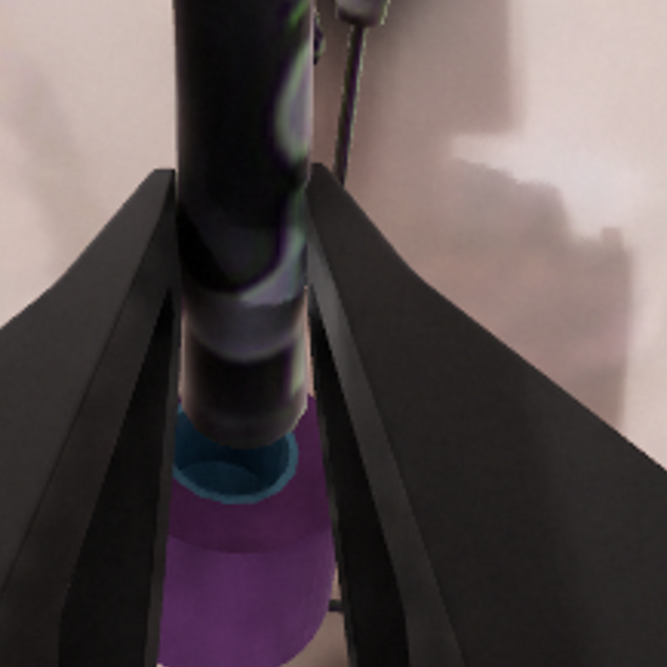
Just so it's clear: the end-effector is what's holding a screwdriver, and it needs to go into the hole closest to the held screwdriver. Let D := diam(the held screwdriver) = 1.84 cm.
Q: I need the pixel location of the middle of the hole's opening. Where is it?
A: (228, 443)

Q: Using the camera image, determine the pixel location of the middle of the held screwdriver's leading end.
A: (244, 391)

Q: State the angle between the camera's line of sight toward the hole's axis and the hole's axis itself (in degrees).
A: 48

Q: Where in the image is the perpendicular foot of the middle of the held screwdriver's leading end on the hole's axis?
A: (241, 349)

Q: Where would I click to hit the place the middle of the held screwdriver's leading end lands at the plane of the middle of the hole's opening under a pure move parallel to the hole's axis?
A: (230, 490)

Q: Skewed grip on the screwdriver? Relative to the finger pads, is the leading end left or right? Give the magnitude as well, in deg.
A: 2 degrees left

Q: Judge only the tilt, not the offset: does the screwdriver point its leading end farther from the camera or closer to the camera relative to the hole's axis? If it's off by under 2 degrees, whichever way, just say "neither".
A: Farther

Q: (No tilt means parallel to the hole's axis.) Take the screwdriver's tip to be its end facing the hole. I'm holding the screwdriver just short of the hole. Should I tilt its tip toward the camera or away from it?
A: Toward the camera.

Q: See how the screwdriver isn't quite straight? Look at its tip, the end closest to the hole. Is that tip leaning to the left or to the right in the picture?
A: Right

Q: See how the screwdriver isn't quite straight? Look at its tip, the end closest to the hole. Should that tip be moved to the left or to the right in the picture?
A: Left

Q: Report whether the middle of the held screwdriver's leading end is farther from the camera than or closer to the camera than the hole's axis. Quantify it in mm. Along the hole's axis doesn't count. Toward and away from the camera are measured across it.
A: 9 mm closer
